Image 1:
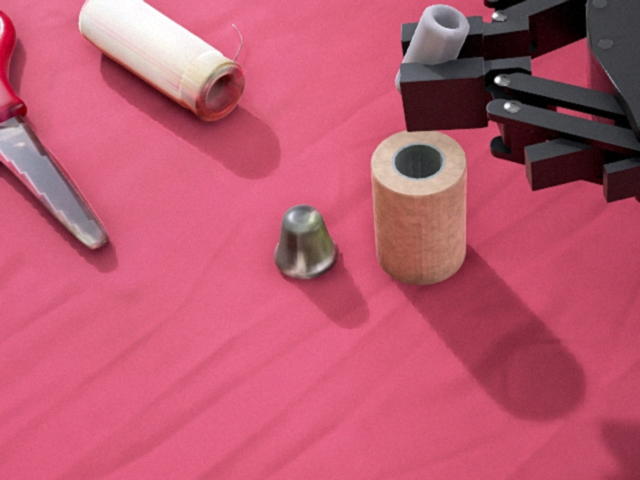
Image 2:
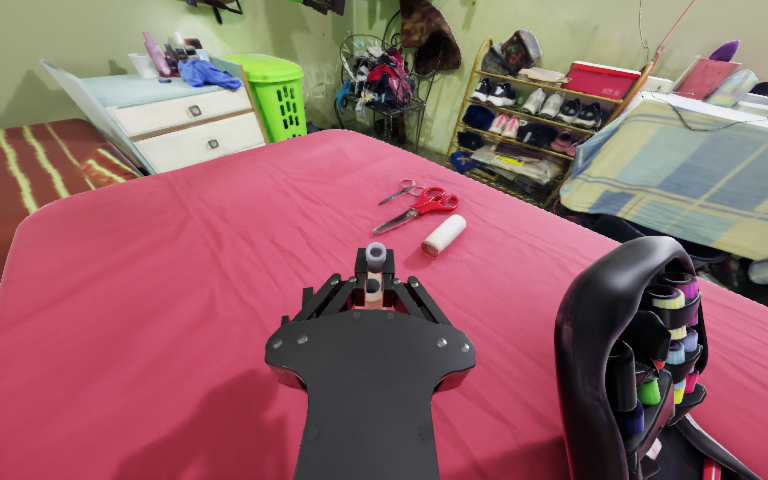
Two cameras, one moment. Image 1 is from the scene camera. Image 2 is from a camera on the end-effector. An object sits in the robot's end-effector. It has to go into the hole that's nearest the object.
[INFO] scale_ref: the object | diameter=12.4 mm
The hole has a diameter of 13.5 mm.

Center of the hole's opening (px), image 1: (418, 161)
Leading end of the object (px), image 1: (416, 89)
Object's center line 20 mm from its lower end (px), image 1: (441, 33)
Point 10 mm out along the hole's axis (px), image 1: (417, 135)
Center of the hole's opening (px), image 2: (371, 285)
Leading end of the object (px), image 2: (375, 265)
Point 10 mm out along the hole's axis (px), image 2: (371, 277)
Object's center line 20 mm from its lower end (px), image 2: (375, 254)
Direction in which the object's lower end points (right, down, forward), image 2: [-0.05, 0.44, 0.90]
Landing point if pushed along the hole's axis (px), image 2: (374, 285)
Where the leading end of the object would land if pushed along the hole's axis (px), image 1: (418, 154)

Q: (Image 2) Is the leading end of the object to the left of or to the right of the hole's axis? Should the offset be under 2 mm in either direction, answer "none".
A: Right

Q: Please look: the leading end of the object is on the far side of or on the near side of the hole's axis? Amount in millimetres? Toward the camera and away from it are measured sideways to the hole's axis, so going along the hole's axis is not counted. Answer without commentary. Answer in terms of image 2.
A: Far side, 0.1 mm

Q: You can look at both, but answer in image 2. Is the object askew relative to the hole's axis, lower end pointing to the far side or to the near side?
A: Far side

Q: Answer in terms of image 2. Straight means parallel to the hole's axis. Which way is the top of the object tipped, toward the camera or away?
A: toward

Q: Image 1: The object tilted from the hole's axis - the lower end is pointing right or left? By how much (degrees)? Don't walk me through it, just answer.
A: Left, 19°

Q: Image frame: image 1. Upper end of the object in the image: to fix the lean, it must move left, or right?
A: left
